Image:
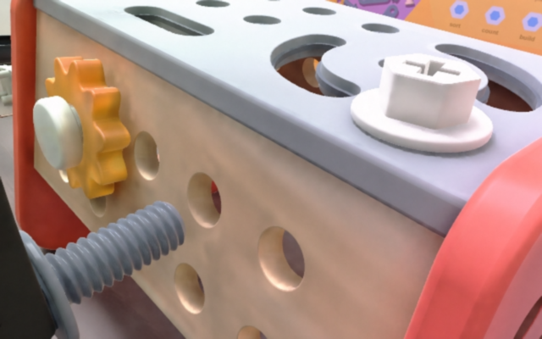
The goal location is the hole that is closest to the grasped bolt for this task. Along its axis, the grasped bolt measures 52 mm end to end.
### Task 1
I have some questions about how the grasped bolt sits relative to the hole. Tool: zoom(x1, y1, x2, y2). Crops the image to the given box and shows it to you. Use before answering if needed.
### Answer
zoom(40, 79, 300, 339)
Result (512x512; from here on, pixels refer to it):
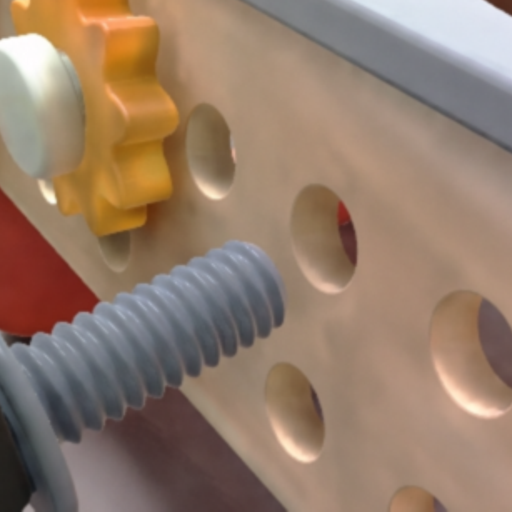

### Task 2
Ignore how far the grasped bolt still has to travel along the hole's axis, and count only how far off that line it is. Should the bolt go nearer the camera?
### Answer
Yes

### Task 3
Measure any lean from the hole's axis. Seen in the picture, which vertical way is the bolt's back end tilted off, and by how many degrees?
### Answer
Down, 13°

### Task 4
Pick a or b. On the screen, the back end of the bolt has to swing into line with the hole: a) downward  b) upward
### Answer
b

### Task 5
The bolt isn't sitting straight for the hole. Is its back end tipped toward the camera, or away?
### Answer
Away

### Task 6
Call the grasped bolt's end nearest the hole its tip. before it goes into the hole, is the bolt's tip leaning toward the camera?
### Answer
yes
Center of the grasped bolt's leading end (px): [265, 280]
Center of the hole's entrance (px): [322, 238]
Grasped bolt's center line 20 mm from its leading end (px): [148, 341]
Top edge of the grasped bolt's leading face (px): [246, 238]
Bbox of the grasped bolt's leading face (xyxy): [239, 238, 293, 322]
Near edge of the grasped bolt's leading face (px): [285, 277]
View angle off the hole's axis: 55°
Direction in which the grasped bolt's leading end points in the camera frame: [0.72, -0.37, 0.58]
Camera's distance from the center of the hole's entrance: 15.0 cm
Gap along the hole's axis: 8.4 mm
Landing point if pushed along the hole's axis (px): [309, 269]
